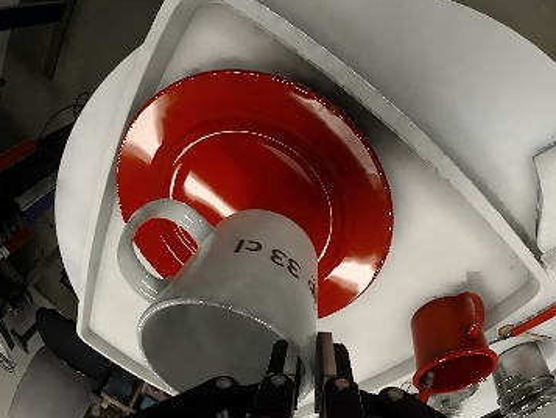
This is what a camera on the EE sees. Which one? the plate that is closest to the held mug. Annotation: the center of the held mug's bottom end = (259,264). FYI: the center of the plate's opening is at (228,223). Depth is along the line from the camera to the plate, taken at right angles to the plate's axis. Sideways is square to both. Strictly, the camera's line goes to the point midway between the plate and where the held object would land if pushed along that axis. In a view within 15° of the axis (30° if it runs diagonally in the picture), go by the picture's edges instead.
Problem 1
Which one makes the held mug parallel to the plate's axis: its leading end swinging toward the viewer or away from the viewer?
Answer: Toward

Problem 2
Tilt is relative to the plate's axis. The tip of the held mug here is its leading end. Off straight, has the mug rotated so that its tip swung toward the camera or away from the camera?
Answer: Away from the camera

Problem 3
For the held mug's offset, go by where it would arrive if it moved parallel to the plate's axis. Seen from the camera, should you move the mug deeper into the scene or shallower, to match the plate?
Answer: Deeper

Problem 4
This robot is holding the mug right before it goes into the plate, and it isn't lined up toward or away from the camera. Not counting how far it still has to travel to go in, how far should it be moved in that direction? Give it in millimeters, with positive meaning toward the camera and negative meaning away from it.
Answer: -20.4 mm
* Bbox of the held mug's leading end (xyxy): [204, 209, 317, 310]
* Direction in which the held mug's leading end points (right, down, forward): [0.05, -0.34, 0.94]
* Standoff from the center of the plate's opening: 49.4 mm
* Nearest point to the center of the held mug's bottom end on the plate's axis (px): (207,261)
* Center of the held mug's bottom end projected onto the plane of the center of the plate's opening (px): (274,225)
